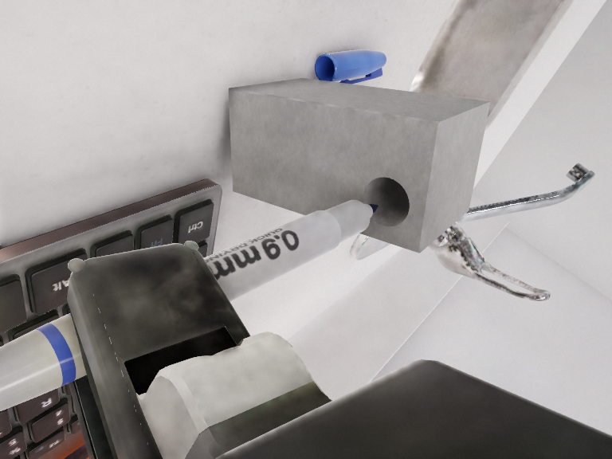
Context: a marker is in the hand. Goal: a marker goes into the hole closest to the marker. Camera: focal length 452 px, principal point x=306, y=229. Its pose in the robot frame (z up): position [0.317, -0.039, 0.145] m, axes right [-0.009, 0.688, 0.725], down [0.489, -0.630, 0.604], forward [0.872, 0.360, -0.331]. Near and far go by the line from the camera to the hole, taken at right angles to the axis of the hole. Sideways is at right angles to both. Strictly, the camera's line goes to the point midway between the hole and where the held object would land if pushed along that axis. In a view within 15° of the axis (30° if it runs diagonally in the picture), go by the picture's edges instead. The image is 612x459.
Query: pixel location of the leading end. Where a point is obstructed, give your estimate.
x=377, y=206
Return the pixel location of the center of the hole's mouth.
x=385, y=202
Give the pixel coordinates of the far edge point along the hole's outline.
x=367, y=213
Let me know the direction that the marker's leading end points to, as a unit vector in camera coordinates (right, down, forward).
[0.62, -0.27, 0.74]
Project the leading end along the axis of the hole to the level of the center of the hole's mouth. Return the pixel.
x=381, y=203
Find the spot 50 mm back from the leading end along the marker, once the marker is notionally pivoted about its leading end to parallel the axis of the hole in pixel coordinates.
x=279, y=264
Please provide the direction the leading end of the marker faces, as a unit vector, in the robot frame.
[0.51, 0.86, 0.04]
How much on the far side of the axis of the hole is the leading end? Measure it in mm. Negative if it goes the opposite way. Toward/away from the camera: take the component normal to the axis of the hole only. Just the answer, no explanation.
+2
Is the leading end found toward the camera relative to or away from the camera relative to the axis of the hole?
away
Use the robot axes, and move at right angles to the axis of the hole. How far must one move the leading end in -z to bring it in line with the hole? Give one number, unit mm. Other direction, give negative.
-1
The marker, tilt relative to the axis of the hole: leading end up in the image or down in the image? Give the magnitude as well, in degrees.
down, 3°
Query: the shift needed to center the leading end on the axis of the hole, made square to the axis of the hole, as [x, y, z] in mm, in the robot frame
[-1.3, 0.7, 1.0]
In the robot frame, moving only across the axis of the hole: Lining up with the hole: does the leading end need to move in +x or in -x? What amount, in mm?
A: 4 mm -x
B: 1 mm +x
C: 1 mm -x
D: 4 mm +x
C
